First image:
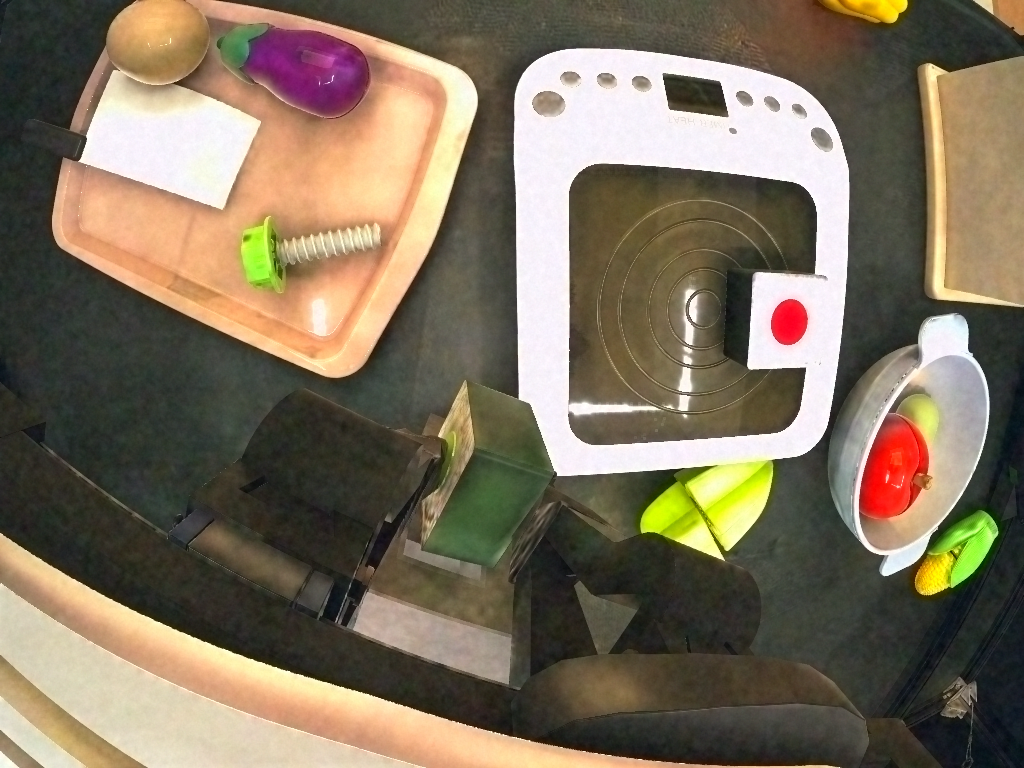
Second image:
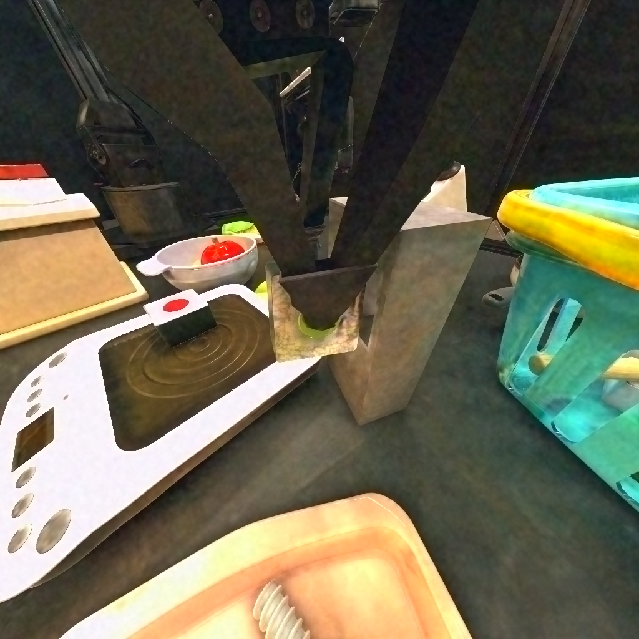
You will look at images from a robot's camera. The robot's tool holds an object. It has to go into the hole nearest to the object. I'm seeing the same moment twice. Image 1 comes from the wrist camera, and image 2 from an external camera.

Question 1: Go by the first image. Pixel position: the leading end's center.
[453, 518]
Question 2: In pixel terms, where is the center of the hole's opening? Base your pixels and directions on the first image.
[447, 530]
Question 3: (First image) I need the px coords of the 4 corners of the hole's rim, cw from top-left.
[420, 488], [483, 511], [481, 581], [401, 554]
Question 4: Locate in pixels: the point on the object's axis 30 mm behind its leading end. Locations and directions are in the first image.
[495, 442]
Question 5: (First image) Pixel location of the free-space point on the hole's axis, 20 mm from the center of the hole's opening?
[471, 478]
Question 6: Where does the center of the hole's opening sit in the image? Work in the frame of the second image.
[360, 303]
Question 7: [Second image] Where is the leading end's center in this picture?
[350, 304]
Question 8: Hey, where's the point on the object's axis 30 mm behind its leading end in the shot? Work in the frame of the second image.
[287, 310]
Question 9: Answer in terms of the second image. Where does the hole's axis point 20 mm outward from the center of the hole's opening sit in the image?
[321, 311]
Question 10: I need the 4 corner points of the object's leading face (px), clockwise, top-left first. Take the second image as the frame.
[345, 260], [368, 271], [356, 350], [338, 328]
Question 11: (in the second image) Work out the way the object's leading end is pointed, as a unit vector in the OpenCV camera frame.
[0.95, -0.10, 0.29]
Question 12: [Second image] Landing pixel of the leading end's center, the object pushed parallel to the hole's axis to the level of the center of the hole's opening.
[360, 302]
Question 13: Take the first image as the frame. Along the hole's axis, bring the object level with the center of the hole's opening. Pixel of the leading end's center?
[447, 531]
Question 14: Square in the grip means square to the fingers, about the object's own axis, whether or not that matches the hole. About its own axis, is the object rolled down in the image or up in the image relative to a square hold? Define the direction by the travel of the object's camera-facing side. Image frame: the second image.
Up
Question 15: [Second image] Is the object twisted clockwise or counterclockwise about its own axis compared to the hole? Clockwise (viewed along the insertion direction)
Counterclockwise
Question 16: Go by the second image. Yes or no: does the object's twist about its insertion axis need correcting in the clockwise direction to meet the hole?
Yes
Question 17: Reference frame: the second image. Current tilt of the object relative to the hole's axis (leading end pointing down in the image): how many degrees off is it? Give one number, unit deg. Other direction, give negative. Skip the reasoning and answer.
7
